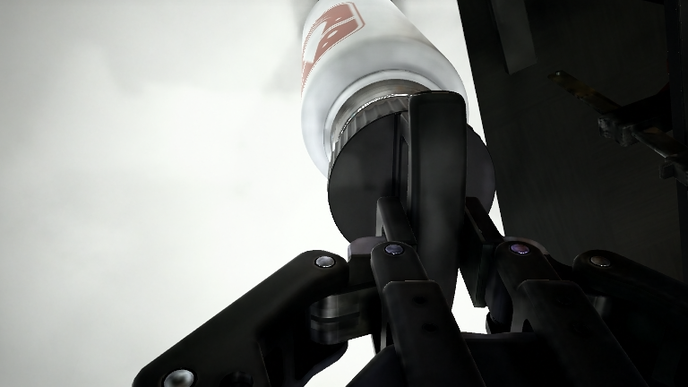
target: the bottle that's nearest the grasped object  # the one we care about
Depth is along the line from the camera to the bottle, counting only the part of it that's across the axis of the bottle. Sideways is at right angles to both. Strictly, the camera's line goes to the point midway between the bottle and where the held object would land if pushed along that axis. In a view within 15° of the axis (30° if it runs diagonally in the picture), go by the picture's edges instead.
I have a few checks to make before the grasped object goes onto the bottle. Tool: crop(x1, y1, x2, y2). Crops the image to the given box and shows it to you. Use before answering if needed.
crop(260, 10, 610, 360)
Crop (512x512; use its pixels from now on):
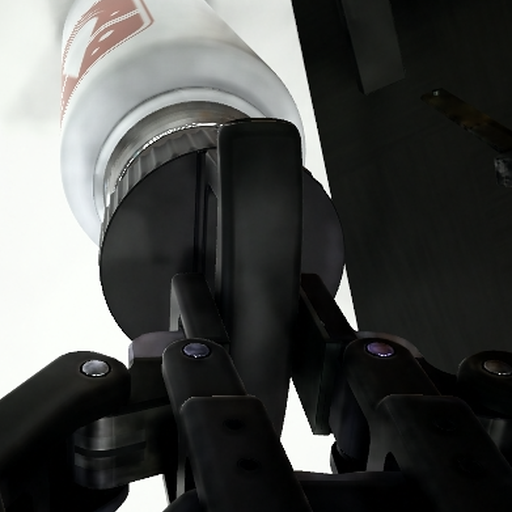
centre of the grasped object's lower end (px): (211, 238)
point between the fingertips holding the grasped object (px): (243, 310)
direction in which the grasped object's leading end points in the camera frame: [-0.03, -0.40, 0.92]

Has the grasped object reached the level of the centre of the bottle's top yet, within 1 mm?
no
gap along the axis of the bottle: 15.3 mm
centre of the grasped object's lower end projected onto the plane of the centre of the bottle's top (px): (202, 216)

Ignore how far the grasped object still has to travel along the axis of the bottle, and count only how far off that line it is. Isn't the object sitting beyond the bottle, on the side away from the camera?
Yes

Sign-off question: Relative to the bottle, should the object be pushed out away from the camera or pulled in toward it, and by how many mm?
In toward the camera, 3.6 mm

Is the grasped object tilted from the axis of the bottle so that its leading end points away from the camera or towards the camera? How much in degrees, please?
7° away

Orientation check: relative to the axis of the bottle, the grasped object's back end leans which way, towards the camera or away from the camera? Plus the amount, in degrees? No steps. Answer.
7° towards
